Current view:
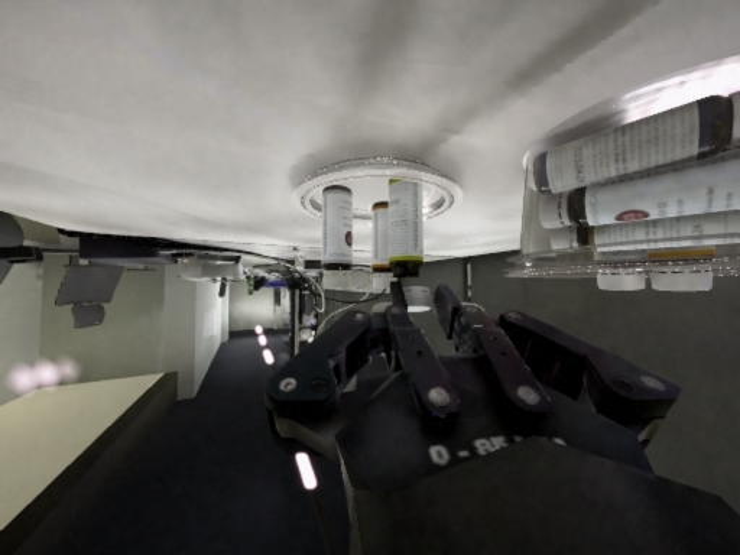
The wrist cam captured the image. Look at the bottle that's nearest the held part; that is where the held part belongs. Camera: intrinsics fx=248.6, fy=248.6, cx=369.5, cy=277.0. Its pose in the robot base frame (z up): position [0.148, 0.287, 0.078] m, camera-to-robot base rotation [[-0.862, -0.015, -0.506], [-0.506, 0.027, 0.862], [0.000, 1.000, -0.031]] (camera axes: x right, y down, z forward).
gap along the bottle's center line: 8.9 mm
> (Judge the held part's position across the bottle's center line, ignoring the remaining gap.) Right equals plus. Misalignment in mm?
6.0 mm
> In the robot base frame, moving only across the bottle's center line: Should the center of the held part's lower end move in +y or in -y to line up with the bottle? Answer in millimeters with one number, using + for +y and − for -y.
+2.4
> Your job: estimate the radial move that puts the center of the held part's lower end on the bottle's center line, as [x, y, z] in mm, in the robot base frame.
[5.8, 2.4, 0.0]
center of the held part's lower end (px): (414, 290)
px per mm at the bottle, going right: 1.4
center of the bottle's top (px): (405, 277)
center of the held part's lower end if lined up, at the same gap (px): (405, 290)
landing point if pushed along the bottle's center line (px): (414, 277)
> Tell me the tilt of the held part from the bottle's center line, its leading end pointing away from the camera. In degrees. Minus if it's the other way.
+16
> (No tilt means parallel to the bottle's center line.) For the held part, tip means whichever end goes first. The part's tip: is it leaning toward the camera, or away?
away
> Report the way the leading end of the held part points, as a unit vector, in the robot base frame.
[-0.15, 0.24, -0.96]
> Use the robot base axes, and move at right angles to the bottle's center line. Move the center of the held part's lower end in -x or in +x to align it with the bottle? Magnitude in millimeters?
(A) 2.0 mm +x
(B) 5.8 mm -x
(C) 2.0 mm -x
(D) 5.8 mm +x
D
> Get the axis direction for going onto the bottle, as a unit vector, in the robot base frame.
[0.00, 0.00, -1.00]
